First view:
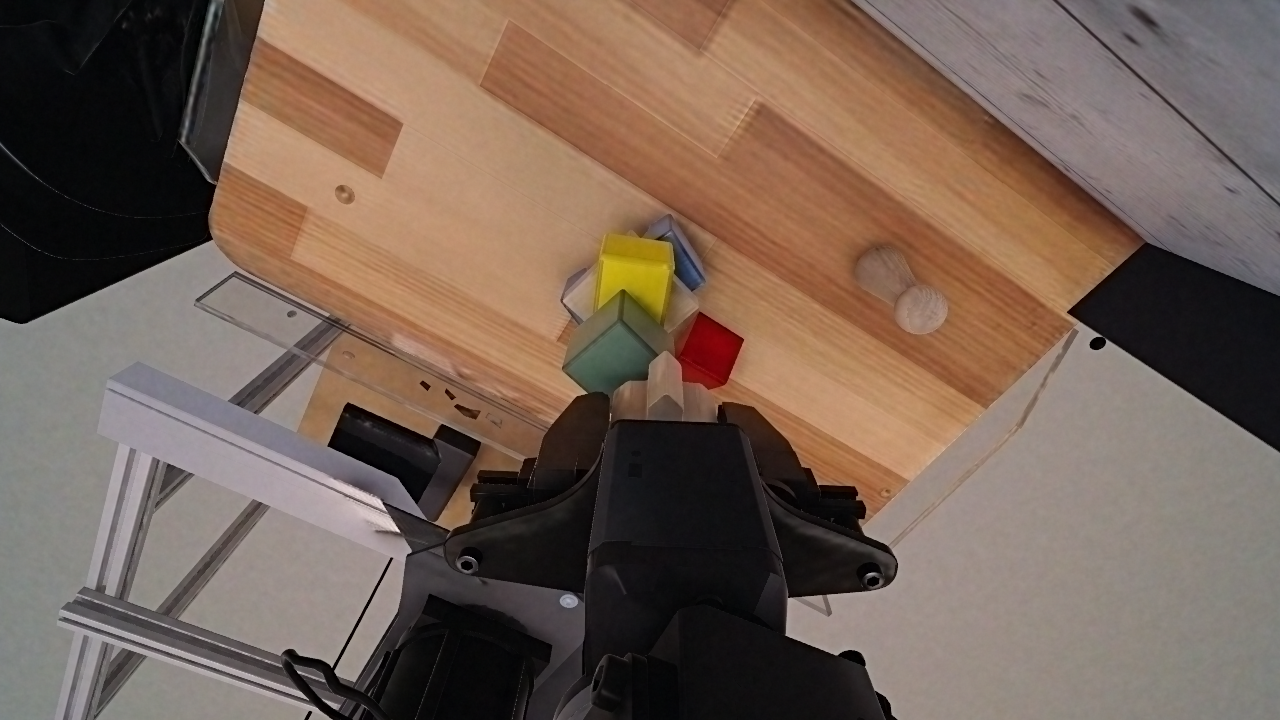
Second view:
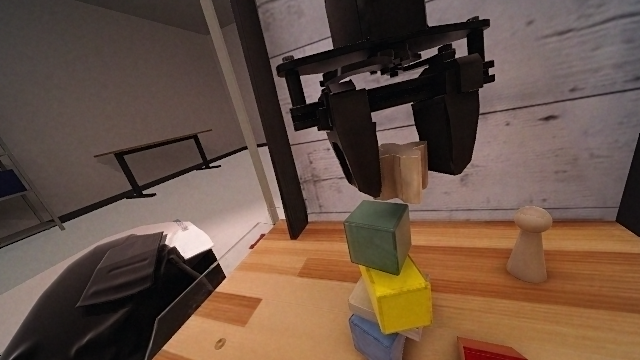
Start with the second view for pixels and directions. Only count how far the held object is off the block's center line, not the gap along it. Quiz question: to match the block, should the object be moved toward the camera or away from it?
Toward it
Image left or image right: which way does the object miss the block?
Image right
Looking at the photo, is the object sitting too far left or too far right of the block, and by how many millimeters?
Too far right, 14.9 mm
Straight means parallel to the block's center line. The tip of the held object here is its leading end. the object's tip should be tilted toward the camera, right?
yes
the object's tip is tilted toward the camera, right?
no
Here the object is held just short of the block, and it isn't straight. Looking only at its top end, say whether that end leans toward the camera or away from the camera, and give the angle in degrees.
Toward the camera, 2°
